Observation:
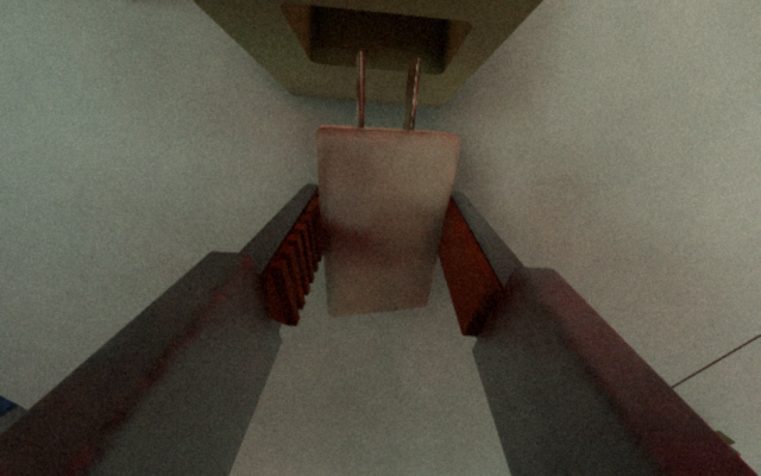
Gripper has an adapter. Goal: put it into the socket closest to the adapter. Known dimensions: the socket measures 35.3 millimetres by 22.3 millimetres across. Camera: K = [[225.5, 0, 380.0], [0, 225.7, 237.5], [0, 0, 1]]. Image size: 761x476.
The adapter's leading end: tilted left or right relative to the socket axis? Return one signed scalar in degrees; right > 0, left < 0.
-1.4
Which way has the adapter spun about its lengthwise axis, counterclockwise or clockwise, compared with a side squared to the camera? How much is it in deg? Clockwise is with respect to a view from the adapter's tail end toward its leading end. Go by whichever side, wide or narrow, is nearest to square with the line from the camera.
12.2 degrees clockwise
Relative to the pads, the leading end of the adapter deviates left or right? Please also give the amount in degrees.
0.2 degrees right
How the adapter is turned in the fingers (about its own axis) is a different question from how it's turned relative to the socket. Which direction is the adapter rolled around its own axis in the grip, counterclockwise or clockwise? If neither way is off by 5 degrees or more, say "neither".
clockwise
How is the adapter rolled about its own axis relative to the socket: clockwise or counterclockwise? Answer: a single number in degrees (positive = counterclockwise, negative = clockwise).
-11.1
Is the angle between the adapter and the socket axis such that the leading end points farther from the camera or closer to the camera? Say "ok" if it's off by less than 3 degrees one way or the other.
closer
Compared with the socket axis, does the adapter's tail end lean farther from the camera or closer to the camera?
farther
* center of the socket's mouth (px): (377, 46)
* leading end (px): (388, 54)
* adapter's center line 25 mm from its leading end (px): (382, 168)
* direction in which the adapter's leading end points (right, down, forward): [0.06, -0.88, -0.47]
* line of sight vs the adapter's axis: 78.7 degrees
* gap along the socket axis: 1.3 mm
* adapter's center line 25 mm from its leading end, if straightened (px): (380, 170)
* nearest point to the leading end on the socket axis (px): (377, 53)
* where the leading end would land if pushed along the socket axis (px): (389, 47)
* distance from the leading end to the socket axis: 2.7 mm
